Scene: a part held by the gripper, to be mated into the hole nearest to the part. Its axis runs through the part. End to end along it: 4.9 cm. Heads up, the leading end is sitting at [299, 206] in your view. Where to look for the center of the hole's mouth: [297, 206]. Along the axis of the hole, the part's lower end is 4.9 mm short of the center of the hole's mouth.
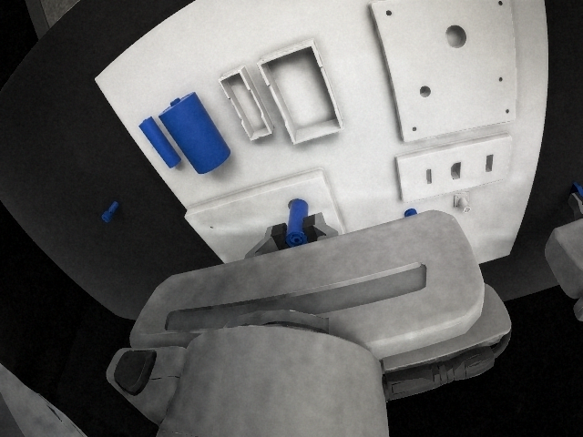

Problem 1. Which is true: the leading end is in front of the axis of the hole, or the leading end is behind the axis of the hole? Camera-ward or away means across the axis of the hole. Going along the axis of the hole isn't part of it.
In front
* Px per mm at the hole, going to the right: 1.1
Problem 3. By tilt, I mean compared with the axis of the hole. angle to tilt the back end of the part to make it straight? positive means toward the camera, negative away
-12°
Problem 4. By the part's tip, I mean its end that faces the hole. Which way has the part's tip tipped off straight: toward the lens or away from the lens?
Away from the lens, by 12°.
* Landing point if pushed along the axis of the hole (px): [299, 203]
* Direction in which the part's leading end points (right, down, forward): [0.07, -0.53, 0.85]
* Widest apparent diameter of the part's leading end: 18 px
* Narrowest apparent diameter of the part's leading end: 16 px
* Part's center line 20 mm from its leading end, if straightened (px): [298, 223]
